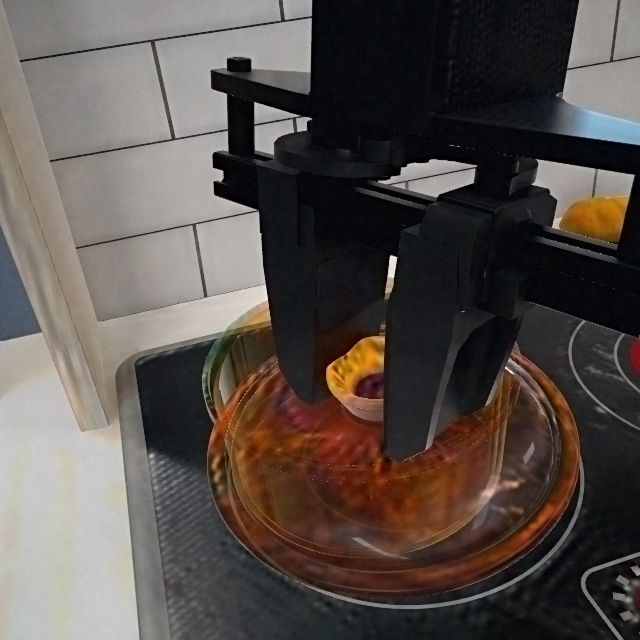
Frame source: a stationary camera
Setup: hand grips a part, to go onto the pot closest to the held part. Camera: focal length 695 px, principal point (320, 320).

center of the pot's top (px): (359, 360)
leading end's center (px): (387, 435)
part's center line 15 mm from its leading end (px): (382, 387)
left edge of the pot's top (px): (209, 368)
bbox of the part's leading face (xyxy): [208, 327, 578, 601]
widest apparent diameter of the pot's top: 305 px
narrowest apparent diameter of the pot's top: 186 px
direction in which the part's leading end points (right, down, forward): [0.12, 0.81, 0.58]
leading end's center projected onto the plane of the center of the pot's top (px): (388, 453)
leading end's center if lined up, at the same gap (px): (357, 344)
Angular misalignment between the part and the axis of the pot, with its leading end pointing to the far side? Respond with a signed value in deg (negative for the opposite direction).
2.6
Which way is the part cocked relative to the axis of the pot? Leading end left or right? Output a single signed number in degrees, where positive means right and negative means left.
1.9
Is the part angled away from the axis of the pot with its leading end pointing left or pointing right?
right
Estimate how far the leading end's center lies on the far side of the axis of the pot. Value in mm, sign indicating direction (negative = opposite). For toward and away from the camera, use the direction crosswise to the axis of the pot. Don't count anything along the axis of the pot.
-37
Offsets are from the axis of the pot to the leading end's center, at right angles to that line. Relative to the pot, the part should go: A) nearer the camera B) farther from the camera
B
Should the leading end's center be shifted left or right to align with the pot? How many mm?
6 mm left
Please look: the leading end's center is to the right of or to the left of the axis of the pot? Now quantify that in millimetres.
6 mm right
